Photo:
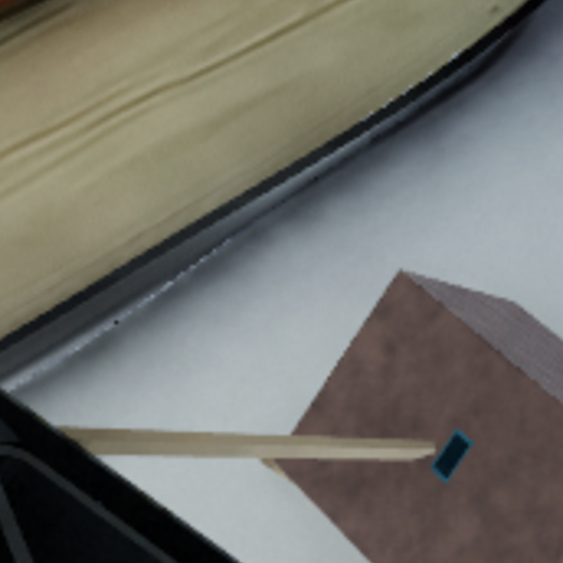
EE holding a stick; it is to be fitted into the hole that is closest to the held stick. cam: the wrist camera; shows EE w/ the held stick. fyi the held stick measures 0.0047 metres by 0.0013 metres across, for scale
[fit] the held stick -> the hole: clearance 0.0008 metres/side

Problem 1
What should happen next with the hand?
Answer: Roll the stick 34° counterclockwise, as seen from its rear end. Then push it straight in.
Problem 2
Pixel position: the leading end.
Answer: (426, 450)
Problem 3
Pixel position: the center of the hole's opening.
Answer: (451, 455)
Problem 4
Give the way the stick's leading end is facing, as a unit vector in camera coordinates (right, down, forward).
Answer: [0.53, 0.21, 0.82]
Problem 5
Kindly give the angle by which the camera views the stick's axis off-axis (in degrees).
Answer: 29°
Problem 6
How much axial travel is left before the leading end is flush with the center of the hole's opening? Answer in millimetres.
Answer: 8.7 mm
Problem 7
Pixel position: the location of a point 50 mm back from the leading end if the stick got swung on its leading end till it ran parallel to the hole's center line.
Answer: (215, 439)
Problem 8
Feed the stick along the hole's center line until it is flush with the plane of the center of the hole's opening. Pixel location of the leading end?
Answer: (453, 452)
